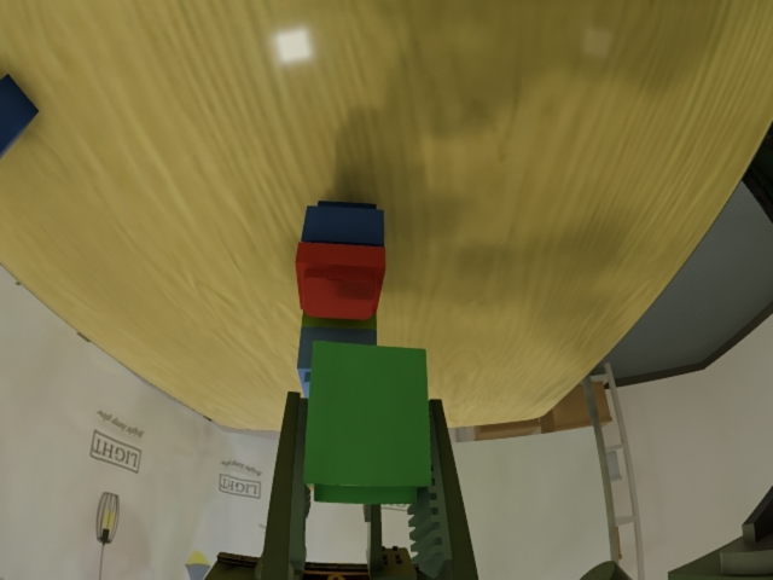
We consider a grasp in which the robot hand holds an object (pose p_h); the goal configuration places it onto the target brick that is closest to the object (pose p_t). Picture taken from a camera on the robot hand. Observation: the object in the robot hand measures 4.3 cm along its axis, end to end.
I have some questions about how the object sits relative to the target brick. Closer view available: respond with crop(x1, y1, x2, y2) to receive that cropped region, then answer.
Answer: crop(180, 190, 570, 580)
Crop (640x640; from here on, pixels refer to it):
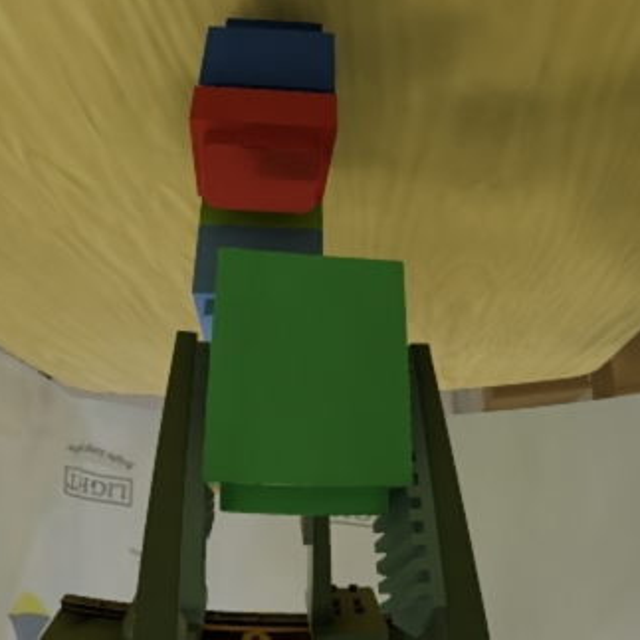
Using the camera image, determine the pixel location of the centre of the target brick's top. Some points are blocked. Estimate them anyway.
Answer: x=260, y=182
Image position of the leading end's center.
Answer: x=301, y=287
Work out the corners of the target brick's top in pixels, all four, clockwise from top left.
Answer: x=197, y=144, x=325, y=152, x=313, y=215, x=204, y=208
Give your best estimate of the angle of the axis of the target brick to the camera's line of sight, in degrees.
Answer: 58°
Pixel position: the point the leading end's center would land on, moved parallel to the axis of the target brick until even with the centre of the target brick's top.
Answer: x=304, y=163
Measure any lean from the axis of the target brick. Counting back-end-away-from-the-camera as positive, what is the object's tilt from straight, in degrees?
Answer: 2 degrees
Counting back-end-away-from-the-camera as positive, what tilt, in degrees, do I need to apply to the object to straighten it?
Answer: -2 degrees
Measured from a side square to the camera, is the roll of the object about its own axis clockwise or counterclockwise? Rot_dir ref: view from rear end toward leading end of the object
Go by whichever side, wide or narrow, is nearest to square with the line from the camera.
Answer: Clockwise
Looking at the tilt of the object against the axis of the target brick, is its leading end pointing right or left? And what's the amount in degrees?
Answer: Right, 1°
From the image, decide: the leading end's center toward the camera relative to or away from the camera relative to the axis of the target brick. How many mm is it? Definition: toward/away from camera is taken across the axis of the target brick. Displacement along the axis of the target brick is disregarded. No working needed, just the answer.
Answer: Toward, 8.5 mm
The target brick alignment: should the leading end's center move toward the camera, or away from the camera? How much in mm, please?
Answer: Away, 8.5 mm
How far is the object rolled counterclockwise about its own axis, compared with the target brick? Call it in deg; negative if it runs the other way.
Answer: -3
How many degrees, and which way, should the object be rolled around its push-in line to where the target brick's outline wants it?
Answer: 3° counterclockwise.
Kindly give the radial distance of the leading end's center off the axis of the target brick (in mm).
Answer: 12.8 mm
